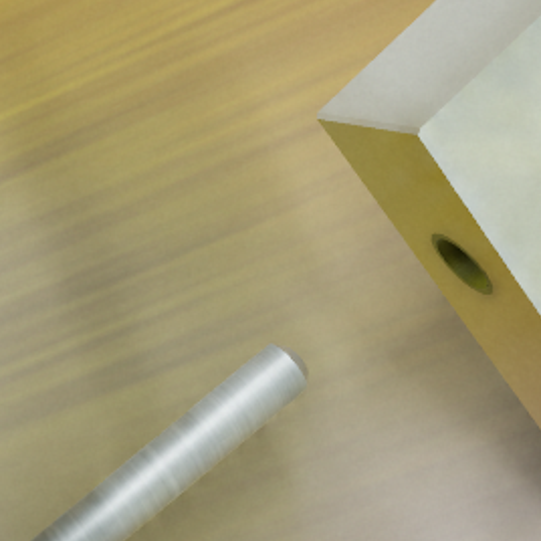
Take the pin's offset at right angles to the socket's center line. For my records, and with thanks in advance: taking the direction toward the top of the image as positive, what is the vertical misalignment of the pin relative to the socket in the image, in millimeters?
+5.6 mm
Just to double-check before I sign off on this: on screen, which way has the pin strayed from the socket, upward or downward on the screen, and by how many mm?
Upward, 5.6 mm
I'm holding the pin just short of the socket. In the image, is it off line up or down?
up
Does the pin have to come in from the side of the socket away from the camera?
Yes
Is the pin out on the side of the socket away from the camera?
Yes
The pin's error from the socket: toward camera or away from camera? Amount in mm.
Away from camera, 9.6 mm.
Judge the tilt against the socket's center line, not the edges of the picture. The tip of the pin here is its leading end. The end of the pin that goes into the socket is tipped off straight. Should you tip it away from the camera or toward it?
toward
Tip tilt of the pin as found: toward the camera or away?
As found, the tip is tilted 8° away from the camera.
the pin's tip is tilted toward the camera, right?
no
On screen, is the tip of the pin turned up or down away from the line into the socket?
down
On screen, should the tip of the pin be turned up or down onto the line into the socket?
up
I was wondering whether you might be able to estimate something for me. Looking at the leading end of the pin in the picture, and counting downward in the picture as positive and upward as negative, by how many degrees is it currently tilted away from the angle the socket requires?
+3°
